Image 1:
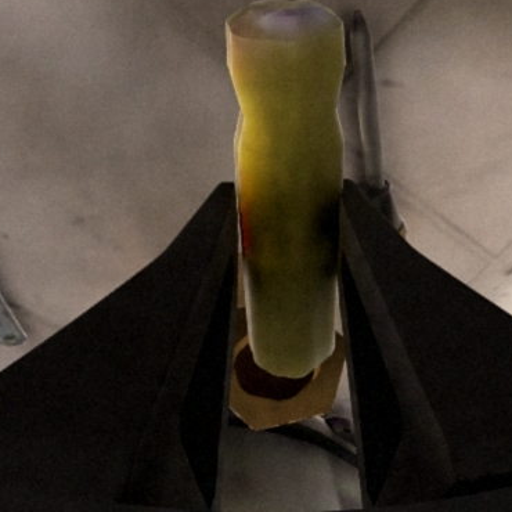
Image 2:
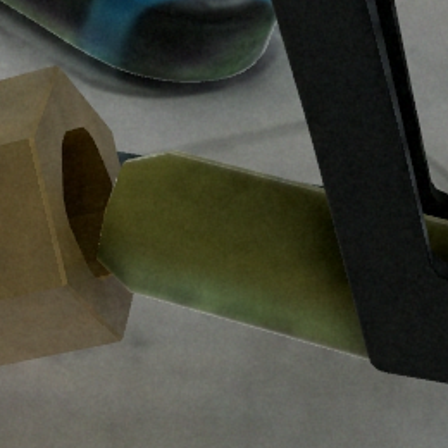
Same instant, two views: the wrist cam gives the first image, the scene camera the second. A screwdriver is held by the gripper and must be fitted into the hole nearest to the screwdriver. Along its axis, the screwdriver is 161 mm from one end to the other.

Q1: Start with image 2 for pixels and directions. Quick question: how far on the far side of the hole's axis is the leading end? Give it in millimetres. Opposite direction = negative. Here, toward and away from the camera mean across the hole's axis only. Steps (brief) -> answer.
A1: Leading end at (105, 207), hole at (91, 202)
Gap along the axis ≈ 2.9 mm
Pushed straight in, it lands at (84, 212)
Its miss has a component of 8.6 px nearer to the camera
Scale that way ≈ 2.46 px/mm
Offset = 8.6 / 2.46 = 3.5 mm
=> -3.5

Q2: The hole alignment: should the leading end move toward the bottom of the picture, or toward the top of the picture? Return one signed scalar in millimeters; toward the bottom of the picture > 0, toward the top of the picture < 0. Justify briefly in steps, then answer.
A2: Leading end at (105, 207), hole at (91, 202)
Gap along the axis ≈ 2.9 mm
Pushed straight in, it lands at (84, 212)
Its miss has a component of 8.0 px toward the bottom of the picture
Scale that way ≈ 7.59 px/mm
Offset = 8.0 / 7.59 = 1.1 mm
=> -1.1

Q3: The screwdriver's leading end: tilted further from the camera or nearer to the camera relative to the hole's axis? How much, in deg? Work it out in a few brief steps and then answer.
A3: If it were straight, the screwdriver would be seen about 72° from end-on
It's seen about 85° from end-on
Its back end leans 85 - 72 = 13° further from the camera, so its leading end points nearer to the camera
=> Nearer, 13°
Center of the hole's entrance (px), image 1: (276, 361)
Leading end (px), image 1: (292, 359)
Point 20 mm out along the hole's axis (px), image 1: (279, 350)
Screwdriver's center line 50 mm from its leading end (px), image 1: (291, 199)
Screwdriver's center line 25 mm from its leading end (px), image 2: (293, 259)
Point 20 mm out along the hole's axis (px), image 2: (235, 168)
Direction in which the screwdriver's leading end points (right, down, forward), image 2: [-0.95, -0.27, 0.15]
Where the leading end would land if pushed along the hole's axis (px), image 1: (291, 360)

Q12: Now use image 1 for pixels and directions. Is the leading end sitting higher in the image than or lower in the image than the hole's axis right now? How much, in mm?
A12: Higher, 0.1 mm
